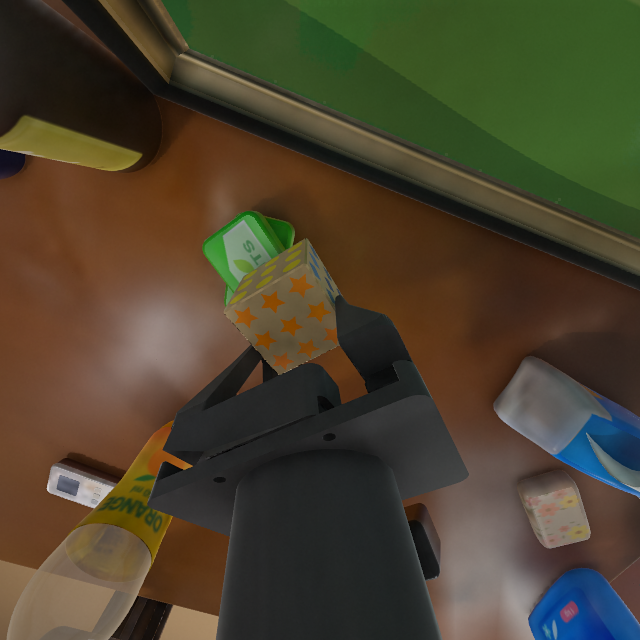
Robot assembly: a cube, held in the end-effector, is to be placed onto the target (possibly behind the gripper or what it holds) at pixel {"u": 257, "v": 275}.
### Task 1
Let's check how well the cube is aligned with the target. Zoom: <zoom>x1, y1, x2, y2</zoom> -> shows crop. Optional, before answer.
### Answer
<zoom>140, 120, 460, 440</zoom>
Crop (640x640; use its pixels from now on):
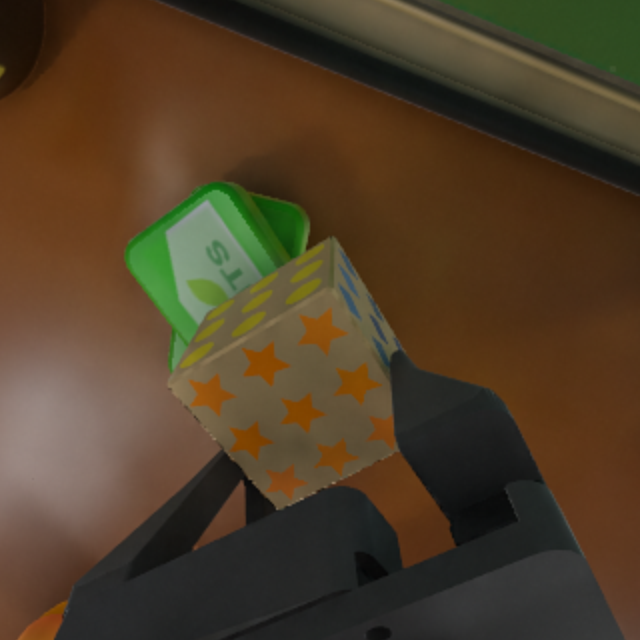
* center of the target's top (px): (234, 310)
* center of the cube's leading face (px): (310, 336)
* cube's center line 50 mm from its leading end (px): (302, 404)
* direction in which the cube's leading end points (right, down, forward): [-0.03, -0.50, 0.87]
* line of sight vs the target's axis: 19 degrees
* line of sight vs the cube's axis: 24 degrees
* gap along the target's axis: 11 mm
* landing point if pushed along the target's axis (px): (313, 329)

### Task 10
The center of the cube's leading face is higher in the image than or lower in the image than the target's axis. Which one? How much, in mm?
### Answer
lower, 7 mm

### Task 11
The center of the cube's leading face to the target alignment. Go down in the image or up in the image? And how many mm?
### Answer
up, 7 mm

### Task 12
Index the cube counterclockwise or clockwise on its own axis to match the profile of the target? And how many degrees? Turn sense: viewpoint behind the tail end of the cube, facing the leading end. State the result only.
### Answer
counterclockwise, 2 degrees

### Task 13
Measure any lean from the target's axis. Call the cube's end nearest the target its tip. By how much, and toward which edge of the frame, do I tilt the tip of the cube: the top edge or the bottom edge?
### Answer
9° toward the bottom edge

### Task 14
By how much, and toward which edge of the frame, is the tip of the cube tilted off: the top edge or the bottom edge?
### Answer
9° toward the top edge

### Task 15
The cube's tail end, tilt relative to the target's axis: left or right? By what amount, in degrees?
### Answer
right, 4 degrees
